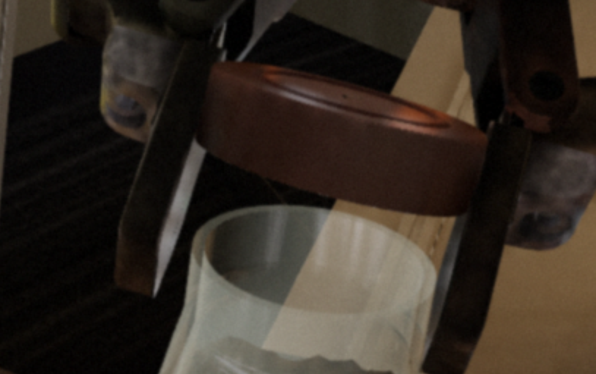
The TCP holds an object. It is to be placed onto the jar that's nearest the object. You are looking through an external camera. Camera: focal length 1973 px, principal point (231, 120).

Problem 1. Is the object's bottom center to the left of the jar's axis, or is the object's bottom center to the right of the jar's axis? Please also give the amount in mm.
0.4 mm right

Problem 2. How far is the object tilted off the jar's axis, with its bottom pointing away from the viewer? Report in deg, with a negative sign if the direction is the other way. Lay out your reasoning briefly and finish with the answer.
If it were straight, the object would be seen about 66° from end-on
It's seen about 81° from end-on
Its top leans 81 - 66 = 15° away from the viewer, so its bottom points toward the viewer
So: -15

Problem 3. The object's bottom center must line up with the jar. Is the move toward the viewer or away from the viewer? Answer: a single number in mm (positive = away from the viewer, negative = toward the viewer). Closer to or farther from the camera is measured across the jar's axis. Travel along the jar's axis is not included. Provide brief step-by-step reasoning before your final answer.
Bottom at (330, 173), jar at (314, 259)
Gap along the axis ≈ 11.3 mm
Pushed straight on, it lands at (320, 238)
Its miss has a component of 22.0 px away from the viewer
Scale that way ≈ 2.77 px/mm
Offset = 22.0 / 2.77 = 7.9 mm
So: -7.9

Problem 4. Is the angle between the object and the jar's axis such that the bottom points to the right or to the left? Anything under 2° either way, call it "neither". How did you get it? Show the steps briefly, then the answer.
Bottom at (330, 173)
10 mm back along its center line: (347, 112)
If it were straight, that would be at (339, 115)
The difference has a component of 6.8 px to the right
At about 6.42 px/mm, that's 6.8 / 6.42 = 1.1 mm
Its top leans asin(1.1 / 10) = 6° that way, so its bottom points to the left
So: Left

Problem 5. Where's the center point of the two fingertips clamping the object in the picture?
(286, 323)

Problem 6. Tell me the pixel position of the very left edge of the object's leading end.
(195, 137)

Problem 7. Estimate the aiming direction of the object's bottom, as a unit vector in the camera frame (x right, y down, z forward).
[-0.25, 0.96, 0.14]

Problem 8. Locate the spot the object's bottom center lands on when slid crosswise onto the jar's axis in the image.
(324, 193)
